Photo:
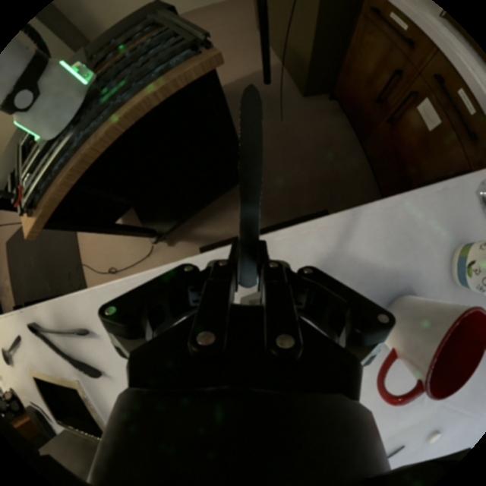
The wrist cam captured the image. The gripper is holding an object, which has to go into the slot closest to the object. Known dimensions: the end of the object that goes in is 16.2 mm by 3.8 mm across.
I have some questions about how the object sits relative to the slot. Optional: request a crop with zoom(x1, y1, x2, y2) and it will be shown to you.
zoom(170, 200, 300, 330)
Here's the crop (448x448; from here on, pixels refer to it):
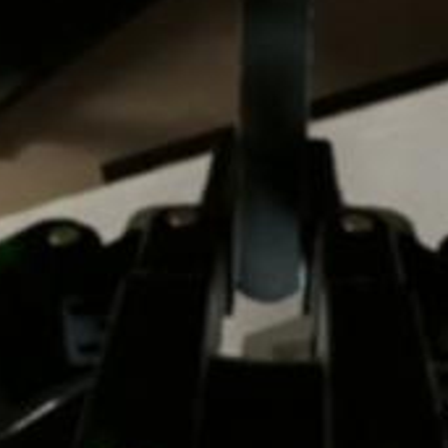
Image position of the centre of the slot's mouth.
[314, 347]
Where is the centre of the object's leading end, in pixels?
[268, 302]
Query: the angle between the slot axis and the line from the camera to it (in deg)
62 deg
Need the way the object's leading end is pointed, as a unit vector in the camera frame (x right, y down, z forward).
[-0.02, 0.96, 0.29]
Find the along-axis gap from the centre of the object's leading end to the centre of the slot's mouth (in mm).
13.4 mm
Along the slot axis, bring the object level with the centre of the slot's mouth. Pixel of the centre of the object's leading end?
[276, 351]
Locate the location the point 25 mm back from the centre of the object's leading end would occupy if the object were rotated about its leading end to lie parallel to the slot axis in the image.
[251, 201]
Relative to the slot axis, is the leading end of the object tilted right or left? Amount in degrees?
left, 10 deg
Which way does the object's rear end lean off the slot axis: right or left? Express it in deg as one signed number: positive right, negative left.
10
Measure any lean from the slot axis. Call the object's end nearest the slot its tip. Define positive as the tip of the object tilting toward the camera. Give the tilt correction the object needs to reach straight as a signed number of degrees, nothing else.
5
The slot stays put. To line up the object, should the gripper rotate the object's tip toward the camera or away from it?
Rotate the tip 5° toward the camera.
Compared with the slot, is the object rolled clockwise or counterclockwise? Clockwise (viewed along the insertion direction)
counterclockwise
